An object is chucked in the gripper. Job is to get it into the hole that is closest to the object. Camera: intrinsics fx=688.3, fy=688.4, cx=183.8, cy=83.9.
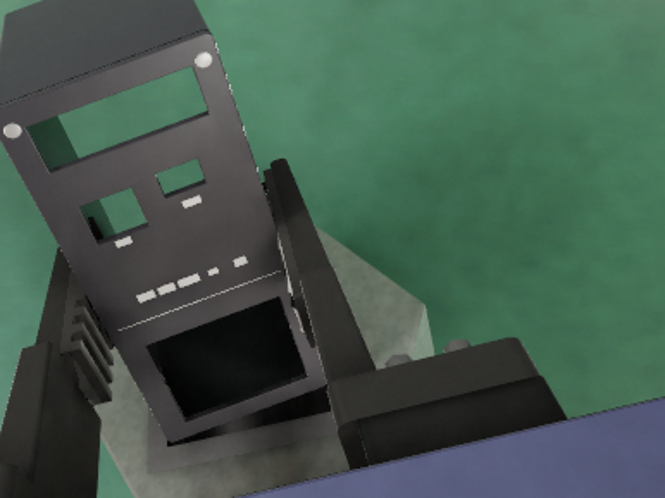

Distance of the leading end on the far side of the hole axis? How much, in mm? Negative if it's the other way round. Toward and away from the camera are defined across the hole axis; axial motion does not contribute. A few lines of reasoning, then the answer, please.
Leading end at (227, 341), hole at (241, 345)
Gap along the axis ≈ 4.5 mm
Pushed straight in, it lands at (232, 351)
Its miss has a component of 1.6 px to the near side
Scale that way ≈ 3.18 px/mm
Offset = 1.6 / 3.18 = 0.5 mm
=> -0.5
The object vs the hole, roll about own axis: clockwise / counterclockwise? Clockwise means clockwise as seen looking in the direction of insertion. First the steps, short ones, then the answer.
Across its leading end, its midline runs from (156, 367) to (299, 314)
Matched to the hole, that would run from (155, 358) to (302, 323)
So it's rolled about 8° counterclockwise
=> counterclockwise
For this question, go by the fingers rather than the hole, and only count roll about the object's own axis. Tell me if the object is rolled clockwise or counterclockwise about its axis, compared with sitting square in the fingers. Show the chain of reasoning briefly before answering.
Across its leading end, its midline runs from (156, 367) to (299, 314)
Square in the fingers, that would run from (155, 359) to (301, 322)
So it's rolled about 7° counterclockwise
=> counterclockwise
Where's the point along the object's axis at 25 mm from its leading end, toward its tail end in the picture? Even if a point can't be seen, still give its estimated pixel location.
(199, 275)
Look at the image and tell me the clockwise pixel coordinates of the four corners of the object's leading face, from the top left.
(146, 305), (275, 258), (328, 385), (169, 444)
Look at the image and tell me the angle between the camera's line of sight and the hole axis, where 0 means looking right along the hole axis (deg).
39°
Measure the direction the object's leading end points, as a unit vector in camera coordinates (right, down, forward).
[0.30, 0.82, 0.49]
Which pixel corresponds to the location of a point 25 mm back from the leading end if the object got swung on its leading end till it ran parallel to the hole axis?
(200, 277)
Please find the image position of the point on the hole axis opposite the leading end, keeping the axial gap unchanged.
(237, 335)
